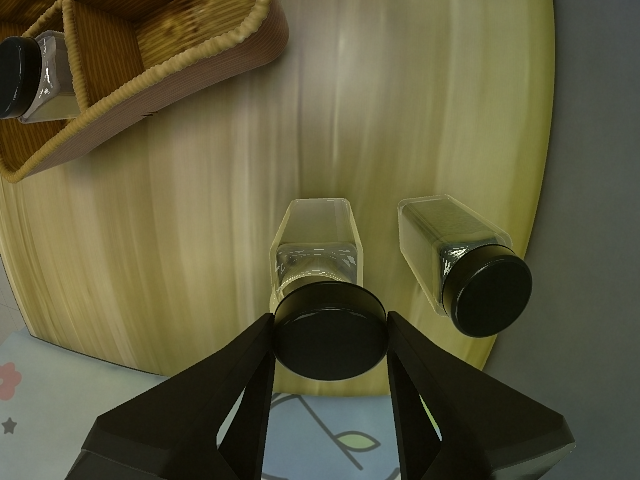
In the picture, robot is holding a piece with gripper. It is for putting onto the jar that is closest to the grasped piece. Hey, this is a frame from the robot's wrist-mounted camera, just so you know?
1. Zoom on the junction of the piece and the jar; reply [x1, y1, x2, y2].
[190, 210, 410, 430]
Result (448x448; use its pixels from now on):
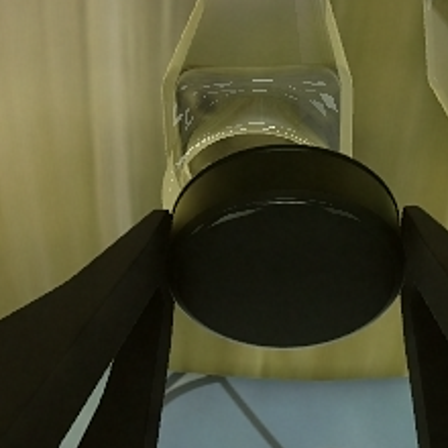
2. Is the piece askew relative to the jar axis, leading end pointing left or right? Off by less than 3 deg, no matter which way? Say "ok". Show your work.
Leading end at [285, 232]
10 mm back along its center line: [285, 272]
If it were straight, that would be at [285, 266]
The difference has a component of 0.5 px right
At about 5.66 px/mm, that's 0.5 / 5.66 = 0.1 mm
Its rear end leans asin(0.1 / 10) = 1° that way, so its leading end points left
Final answer: ok
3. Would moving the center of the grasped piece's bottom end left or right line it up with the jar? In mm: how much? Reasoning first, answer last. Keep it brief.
Leading end at [285, 232], jar at [255, 205]
Gap along the axis ≈ 6.1 mm
Pushed straight on, it lands at [284, 214]
Its miss has a component of 29.1 px right
Scale that way ≈ 5.08 px/mm
Offset = 29.1 / 5.08 = 5.7 mm
Final answer: 5.7 mm left
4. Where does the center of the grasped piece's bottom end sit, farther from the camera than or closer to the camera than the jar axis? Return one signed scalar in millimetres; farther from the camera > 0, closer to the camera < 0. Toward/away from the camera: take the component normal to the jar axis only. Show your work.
Leading end at [285, 232], jar at [255, 205]
Gap along the axis ≈ 6.1 mm
Pushed straight on, it lands at [284, 214]
Its miss has a component of 8.2 px farther from the camera
Scale that way ≈ 4.11 px/mm
Offset = 8.2 / 4.11 = 2.0 mm
Final answer: 2.0
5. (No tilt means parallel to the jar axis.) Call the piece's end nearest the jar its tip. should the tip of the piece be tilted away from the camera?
yes
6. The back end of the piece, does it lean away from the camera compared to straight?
Yes
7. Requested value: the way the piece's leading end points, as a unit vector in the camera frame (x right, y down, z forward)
[0.01, -0.50, 0.87]
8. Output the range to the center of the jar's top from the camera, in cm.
12.2 cm
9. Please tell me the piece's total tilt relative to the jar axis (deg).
8
